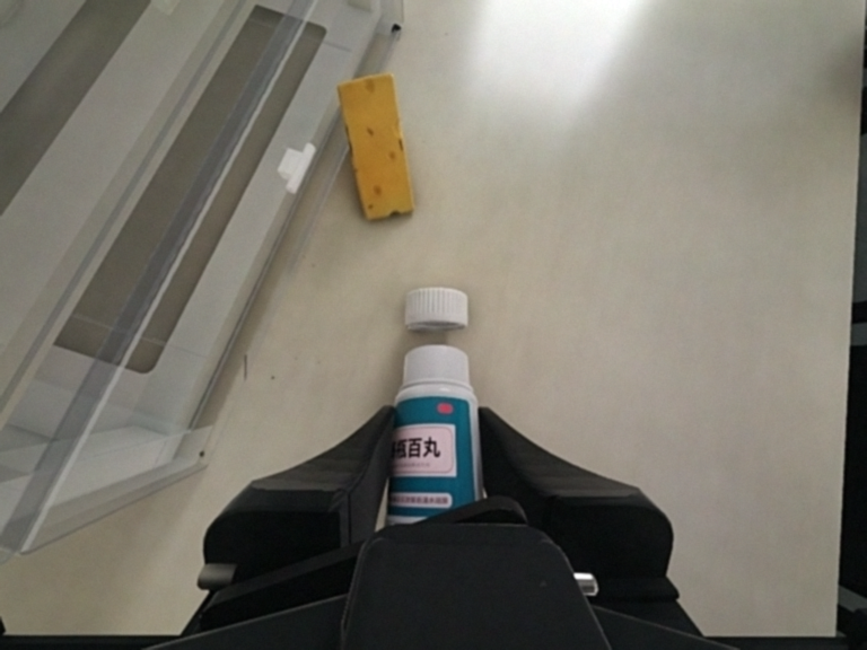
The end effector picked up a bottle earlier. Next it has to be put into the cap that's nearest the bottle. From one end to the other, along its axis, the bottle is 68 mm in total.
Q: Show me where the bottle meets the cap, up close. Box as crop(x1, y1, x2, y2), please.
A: crop(290, 270, 580, 560)
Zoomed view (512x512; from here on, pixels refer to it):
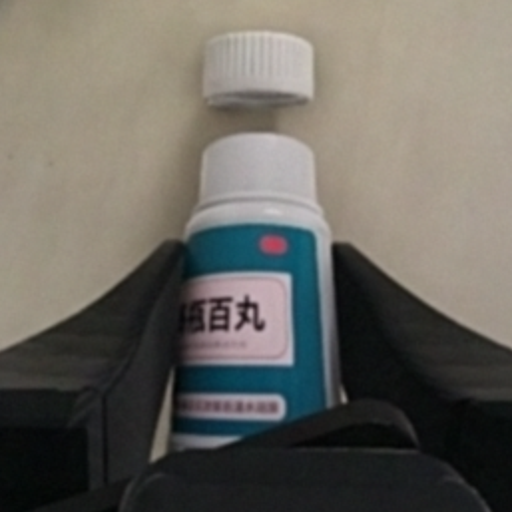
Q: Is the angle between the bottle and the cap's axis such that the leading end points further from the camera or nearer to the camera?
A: further
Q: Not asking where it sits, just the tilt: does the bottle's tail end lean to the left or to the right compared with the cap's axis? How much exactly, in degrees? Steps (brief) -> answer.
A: Leading end at [258, 159]
50 mm back along its center line: [256, 367]
If it were straight, that would be at [255, 353]
The difference has a component of 1.5 px to the right
At about 4.18 px/mm, that's 1.5 / 4.18 = 0.4 mm
Its tail end leans asin(0.4 / 50) = 0° that way
Final answer: 0°
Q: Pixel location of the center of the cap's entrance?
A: [258, 100]
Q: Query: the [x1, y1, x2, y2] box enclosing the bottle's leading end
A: [203, 133, 313, 180]
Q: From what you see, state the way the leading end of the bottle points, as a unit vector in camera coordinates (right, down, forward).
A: [0.01, -0.84, 0.54]
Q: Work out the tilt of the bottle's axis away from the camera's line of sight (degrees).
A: 65
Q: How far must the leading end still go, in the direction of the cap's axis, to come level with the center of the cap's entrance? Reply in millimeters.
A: 19.6 mm
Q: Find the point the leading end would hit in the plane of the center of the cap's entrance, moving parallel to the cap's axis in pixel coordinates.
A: [259, 90]
